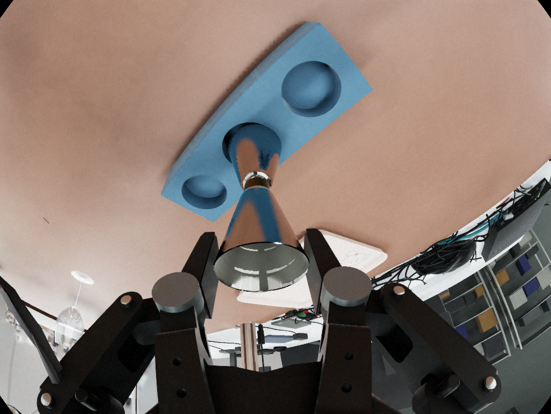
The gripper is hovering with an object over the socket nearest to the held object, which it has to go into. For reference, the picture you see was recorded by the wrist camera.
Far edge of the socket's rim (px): (250, 168)
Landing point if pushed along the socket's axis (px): (254, 146)

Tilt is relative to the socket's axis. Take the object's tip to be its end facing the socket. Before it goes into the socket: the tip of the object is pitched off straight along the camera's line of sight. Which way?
Away from the lens
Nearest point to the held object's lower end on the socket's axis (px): (249, 149)

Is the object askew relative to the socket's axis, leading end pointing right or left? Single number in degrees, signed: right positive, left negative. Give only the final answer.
0
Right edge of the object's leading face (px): (281, 148)

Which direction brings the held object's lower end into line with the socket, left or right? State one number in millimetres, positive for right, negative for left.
-4.6

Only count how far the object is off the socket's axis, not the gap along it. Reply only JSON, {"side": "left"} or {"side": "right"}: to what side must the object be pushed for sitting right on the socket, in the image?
{"side": "left"}

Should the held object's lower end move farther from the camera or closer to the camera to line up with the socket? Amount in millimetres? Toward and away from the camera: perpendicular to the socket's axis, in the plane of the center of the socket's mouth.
Farther, 0.2 mm
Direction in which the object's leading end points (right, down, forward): [-0.09, -0.69, 0.72]
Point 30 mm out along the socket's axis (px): (249, 167)
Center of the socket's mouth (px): (249, 147)
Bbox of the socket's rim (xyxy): [222, 122, 277, 168]
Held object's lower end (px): (255, 148)
